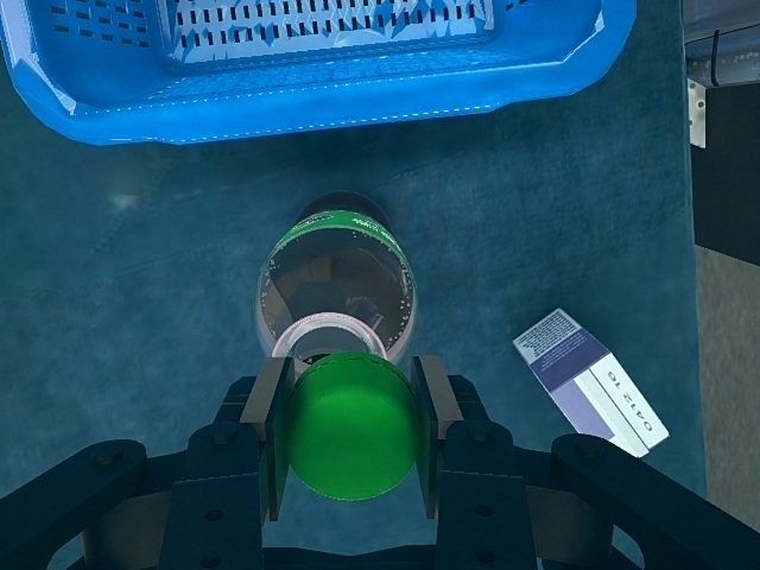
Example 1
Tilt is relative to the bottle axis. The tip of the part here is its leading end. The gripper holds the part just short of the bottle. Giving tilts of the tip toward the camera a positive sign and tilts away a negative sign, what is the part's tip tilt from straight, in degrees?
+6°
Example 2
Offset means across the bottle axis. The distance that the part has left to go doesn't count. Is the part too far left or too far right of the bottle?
right
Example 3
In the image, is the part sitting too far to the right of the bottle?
Yes
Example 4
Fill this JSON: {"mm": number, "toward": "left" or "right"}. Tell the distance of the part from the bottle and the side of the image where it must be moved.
{"mm": 7, "toward": "left"}
